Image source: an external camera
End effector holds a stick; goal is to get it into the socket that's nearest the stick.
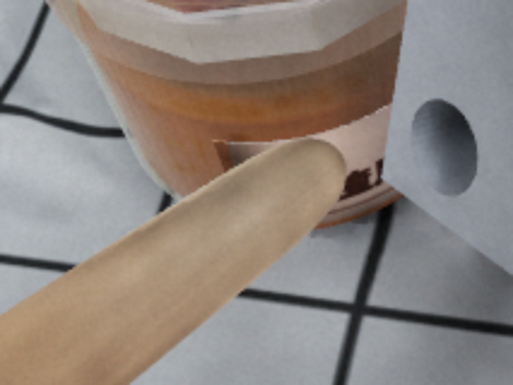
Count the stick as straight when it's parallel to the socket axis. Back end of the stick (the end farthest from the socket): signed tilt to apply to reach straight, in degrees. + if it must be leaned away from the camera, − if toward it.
7°
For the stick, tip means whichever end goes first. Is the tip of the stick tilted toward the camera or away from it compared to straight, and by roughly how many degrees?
Away from the camera, 7°
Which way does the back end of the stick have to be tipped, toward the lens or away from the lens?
Away from the lens
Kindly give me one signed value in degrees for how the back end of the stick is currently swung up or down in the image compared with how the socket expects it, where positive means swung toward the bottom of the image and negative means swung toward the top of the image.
+16°
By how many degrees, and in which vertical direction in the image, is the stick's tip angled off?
16° up
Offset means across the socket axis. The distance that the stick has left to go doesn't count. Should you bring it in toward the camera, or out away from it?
In toward the camera
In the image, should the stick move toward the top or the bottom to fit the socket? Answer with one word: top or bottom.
bottom
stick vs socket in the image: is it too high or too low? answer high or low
high
